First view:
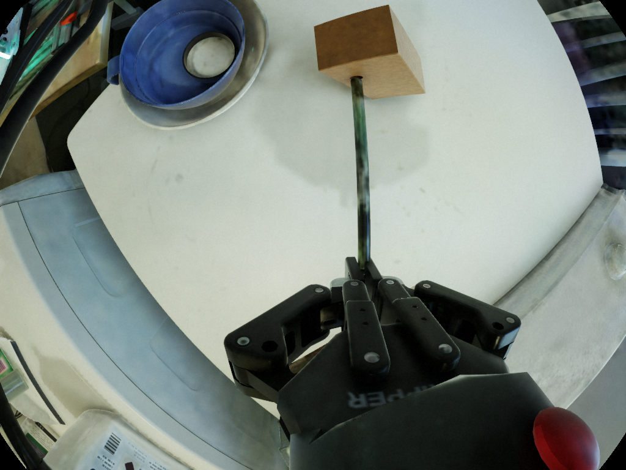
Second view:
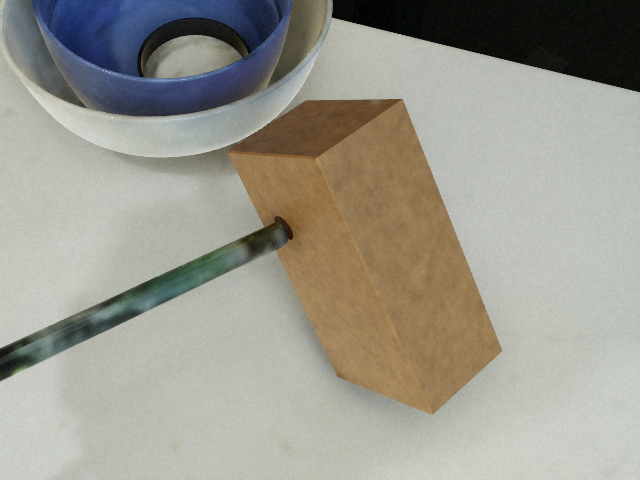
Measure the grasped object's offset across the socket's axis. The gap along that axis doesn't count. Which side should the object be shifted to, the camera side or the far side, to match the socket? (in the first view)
The camera side, 1.8 mm.
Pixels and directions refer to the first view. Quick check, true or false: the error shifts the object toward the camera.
False
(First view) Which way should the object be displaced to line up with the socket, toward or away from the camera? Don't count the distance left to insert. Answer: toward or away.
toward
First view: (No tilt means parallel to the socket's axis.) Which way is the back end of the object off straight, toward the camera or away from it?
Toward the camera, by 12°.
